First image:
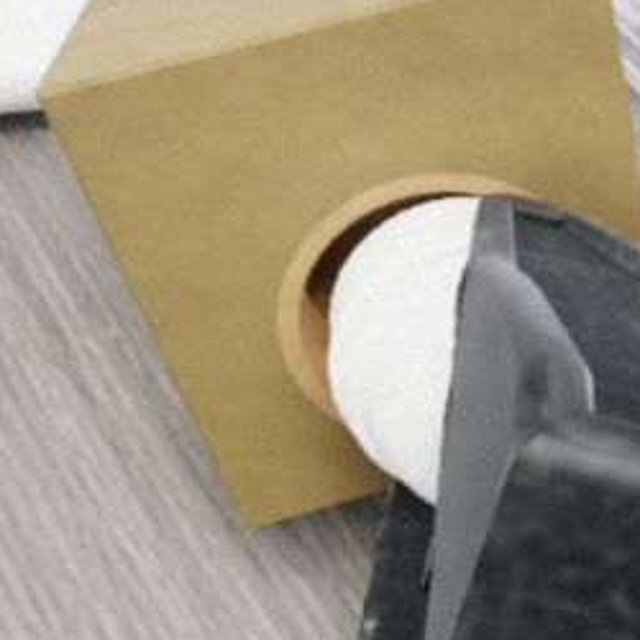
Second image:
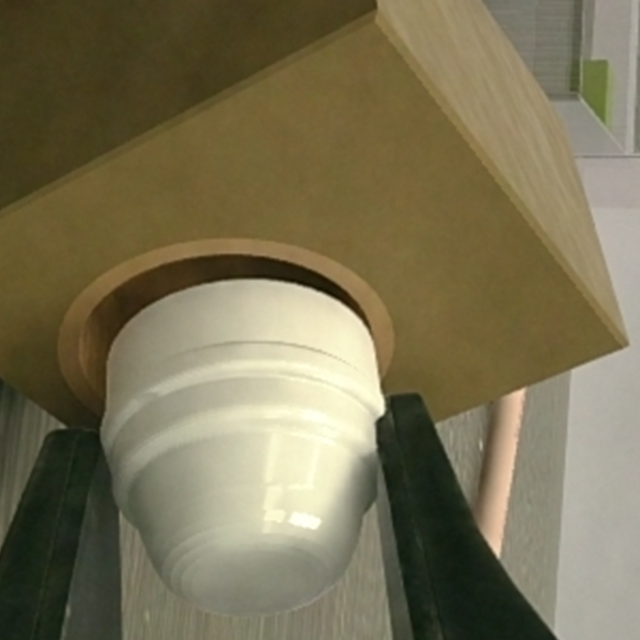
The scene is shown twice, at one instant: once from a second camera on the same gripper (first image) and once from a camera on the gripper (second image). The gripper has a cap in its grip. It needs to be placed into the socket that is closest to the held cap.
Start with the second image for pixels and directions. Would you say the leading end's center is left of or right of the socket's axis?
right

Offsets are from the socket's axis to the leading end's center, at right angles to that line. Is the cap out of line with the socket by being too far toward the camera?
No

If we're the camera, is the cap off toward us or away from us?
away from us

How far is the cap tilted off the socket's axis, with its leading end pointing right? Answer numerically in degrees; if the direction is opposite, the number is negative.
-1
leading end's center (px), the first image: (459, 311)
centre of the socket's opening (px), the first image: (440, 318)
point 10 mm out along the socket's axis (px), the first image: (450, 360)
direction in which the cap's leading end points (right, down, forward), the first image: [-0.22, -0.49, 0.84]
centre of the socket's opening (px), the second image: (226, 353)
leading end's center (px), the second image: (241, 365)
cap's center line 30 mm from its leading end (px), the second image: (253, 581)
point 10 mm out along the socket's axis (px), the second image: (228, 418)
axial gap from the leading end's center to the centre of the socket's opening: 0.5 mm
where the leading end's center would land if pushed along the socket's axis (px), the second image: (241, 362)
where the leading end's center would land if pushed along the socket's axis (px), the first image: (458, 309)

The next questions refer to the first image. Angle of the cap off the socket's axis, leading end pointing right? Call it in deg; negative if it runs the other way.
-1

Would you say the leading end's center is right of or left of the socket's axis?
right
